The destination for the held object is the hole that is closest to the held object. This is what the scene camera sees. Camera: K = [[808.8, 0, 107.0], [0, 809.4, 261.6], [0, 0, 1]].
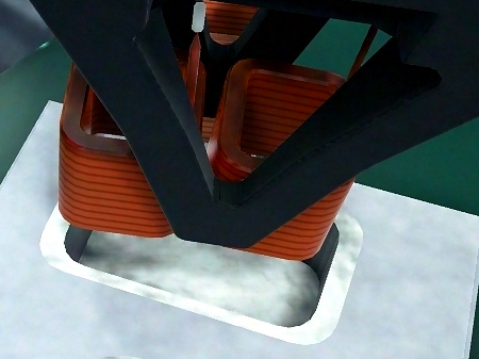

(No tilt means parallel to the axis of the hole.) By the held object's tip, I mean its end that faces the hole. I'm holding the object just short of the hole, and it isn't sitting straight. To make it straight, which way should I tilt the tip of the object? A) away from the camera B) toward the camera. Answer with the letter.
A
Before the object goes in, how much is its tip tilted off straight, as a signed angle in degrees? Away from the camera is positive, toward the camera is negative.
-2°
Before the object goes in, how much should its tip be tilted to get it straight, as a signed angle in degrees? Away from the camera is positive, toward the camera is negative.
+2°
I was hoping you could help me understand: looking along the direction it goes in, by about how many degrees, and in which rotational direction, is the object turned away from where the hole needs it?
13° counterclockwise
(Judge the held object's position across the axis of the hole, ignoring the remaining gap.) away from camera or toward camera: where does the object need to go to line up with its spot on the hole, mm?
toward camera, 3 mm
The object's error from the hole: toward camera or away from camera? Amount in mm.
Away from camera, 3 mm.
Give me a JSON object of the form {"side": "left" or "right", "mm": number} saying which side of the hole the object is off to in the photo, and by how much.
{"side": "left", "mm": 3}
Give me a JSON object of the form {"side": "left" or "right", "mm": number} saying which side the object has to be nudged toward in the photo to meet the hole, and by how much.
{"side": "right", "mm": 3}
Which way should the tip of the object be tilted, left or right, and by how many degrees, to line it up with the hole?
Right, 4 degrees
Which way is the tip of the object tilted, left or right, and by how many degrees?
Left, 4 degrees
